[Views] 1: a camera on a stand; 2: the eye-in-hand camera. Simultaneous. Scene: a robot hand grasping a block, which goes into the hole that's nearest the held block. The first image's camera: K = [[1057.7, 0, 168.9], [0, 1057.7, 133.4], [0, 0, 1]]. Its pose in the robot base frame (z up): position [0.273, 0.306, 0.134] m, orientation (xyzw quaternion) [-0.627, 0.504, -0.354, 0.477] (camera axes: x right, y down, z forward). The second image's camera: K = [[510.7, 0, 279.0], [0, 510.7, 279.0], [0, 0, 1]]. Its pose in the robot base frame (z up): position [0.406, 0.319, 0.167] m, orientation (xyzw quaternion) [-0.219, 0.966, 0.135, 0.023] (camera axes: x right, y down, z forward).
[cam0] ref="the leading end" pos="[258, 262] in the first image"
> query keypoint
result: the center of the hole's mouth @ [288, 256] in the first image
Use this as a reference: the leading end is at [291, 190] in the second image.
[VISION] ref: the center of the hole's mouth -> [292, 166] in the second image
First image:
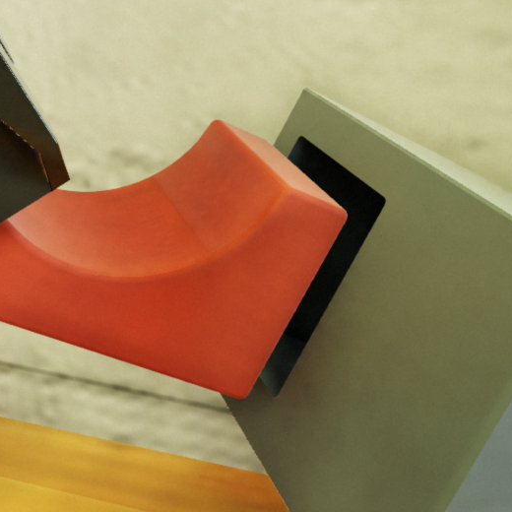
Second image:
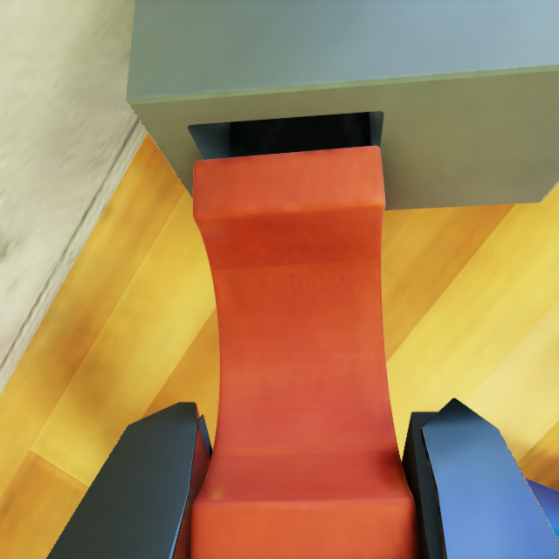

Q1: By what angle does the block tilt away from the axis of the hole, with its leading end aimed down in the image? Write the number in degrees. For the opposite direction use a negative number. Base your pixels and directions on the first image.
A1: -1
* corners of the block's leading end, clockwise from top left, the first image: [270, 140], [352, 214], [246, 403], [183, 301]
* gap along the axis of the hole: 3.4 mm
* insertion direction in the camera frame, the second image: [0.00, -0.96, 0.28]
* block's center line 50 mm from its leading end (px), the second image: [305, 480]
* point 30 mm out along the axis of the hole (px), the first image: [105, 176]
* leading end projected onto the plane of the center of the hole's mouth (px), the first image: [278, 271]
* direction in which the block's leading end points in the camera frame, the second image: [-0.04, -0.96, 0.27]
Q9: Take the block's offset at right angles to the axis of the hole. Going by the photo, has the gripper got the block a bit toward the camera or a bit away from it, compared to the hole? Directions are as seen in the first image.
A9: A bit away from the camera, 1.0 mm.
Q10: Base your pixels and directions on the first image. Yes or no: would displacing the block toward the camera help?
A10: Yes
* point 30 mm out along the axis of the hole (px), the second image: [294, 330]
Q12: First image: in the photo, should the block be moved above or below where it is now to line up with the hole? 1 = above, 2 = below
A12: 1
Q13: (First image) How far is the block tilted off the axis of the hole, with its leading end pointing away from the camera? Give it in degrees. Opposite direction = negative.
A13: +2
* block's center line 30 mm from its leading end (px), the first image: [72, 187]
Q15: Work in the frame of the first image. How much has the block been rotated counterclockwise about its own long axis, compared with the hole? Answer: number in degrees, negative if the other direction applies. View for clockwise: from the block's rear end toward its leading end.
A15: -1
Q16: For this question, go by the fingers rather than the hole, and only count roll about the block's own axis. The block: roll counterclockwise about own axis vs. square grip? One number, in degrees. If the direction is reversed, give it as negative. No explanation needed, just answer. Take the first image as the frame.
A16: +1
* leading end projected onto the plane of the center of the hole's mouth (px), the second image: [291, 173]
